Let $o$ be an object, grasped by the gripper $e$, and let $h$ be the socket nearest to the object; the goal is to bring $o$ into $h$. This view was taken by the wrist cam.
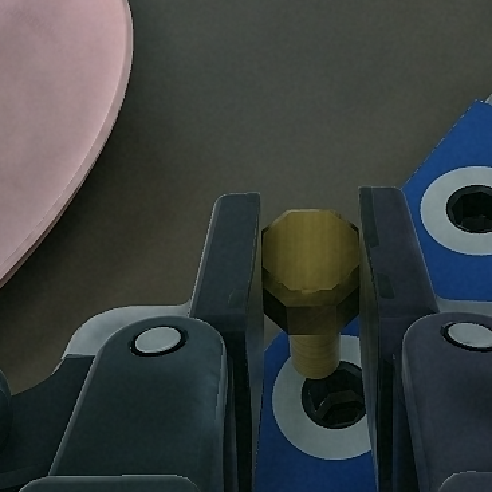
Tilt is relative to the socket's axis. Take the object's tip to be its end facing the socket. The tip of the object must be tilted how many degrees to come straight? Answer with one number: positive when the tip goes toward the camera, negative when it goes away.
+2.5°

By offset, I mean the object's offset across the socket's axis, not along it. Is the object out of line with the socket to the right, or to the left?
left

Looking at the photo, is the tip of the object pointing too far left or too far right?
It's pointing too far left.

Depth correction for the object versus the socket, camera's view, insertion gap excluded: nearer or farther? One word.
nearer
